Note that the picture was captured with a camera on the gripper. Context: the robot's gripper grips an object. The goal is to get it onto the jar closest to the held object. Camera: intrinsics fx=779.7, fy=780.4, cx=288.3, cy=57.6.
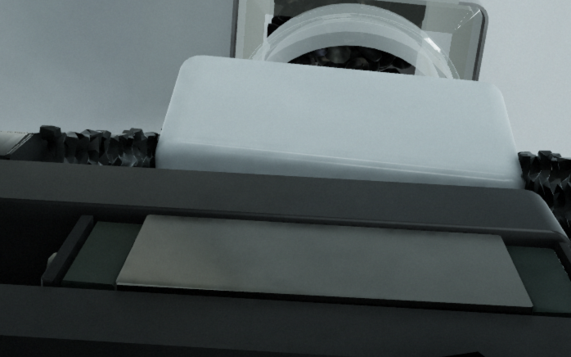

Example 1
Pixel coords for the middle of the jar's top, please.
(347,147)
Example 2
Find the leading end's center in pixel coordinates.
(327,185)
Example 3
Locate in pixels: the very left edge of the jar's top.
(227,142)
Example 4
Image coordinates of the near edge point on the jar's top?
(352,30)
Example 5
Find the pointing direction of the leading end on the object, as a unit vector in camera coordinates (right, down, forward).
[0.06, -0.58, 0.81]
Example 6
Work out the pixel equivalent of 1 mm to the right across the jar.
4.7
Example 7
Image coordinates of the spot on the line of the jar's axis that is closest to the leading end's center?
(347,172)
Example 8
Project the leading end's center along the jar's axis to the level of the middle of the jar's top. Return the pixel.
(328,159)
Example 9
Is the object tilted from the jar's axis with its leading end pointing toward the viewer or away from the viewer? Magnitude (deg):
Toward, 17 degrees
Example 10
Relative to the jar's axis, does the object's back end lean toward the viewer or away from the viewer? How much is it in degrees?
Away, 17 degrees
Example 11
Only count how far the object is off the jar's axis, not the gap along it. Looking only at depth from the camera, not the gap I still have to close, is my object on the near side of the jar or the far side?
It's on the far side.
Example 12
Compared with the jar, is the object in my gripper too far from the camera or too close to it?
It's too far from the camera.
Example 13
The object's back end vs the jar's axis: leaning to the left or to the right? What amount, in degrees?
Right, 1 degree
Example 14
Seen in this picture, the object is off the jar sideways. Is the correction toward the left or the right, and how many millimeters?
Toward the right, 4.0 mm
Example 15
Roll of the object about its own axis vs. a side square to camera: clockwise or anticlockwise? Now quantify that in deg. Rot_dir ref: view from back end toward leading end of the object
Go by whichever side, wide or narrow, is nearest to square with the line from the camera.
Clockwise, 4 degrees
